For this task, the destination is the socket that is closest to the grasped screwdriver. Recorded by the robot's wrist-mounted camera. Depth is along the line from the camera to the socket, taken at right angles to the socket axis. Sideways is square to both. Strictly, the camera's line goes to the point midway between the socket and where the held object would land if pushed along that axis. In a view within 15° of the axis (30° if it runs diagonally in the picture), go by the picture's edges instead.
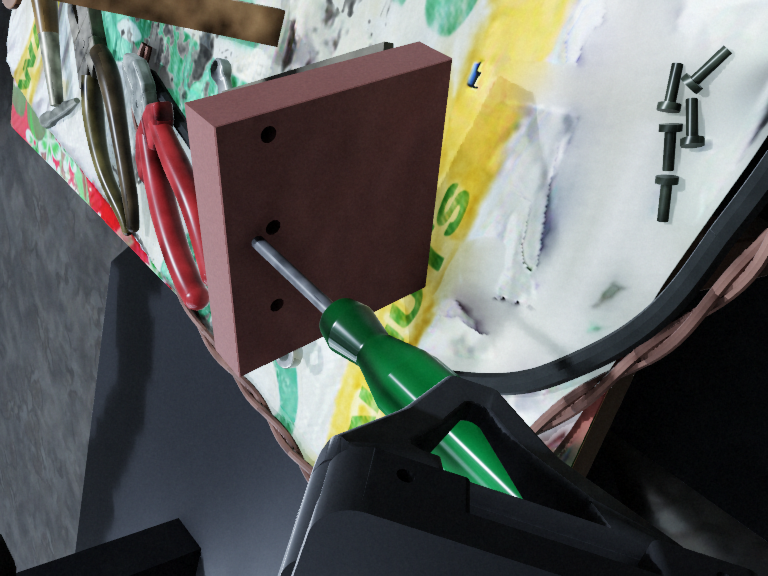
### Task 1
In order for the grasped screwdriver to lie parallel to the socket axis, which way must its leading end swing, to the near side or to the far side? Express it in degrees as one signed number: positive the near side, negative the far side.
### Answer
0.7
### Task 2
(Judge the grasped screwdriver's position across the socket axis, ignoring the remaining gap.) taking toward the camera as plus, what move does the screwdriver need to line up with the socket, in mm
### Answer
-2.7 mm
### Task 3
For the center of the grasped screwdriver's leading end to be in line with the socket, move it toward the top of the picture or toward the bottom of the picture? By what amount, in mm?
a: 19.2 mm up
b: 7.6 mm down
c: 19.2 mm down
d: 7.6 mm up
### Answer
d
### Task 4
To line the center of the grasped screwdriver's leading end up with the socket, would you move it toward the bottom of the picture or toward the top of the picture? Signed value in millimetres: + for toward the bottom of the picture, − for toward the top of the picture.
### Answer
-7.6
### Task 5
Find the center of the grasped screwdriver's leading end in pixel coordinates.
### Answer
(256, 241)
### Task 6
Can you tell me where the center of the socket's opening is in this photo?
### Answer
(273, 227)
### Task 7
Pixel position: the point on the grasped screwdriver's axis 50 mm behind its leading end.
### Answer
(338, 317)
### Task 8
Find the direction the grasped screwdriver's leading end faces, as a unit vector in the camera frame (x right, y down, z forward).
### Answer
[-0.62, -0.52, 0.59]
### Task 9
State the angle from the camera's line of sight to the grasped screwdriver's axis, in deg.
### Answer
44.4 deg
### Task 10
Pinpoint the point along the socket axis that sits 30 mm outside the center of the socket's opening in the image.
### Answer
(320, 270)
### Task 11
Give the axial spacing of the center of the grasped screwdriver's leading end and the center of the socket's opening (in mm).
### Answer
1.4 mm
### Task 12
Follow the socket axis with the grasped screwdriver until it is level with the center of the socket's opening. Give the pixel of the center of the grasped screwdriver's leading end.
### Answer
(254, 239)
